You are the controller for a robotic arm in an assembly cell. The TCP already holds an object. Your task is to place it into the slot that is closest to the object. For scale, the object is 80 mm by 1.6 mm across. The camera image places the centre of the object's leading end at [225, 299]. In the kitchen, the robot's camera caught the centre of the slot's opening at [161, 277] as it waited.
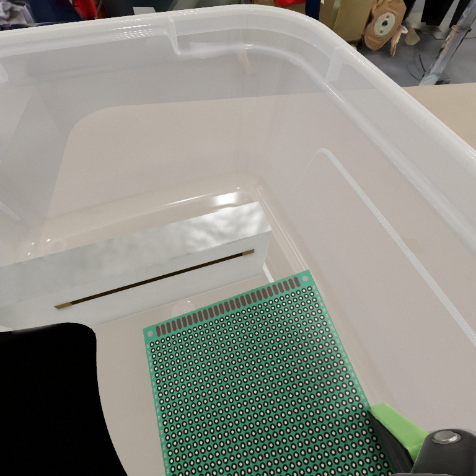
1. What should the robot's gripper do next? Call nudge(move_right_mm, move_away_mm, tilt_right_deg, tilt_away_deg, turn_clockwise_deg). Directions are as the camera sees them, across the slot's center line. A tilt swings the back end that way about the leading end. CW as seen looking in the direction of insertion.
nudge(-25.5, 2.7, 1, -5, 13)
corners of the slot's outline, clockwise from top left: [68, 302], [242, 252], [242, 255], [72, 304]
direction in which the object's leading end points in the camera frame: [-0.30, -0.86, 0.41]
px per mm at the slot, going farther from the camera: 0.9
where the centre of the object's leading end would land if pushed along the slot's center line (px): [212, 260]
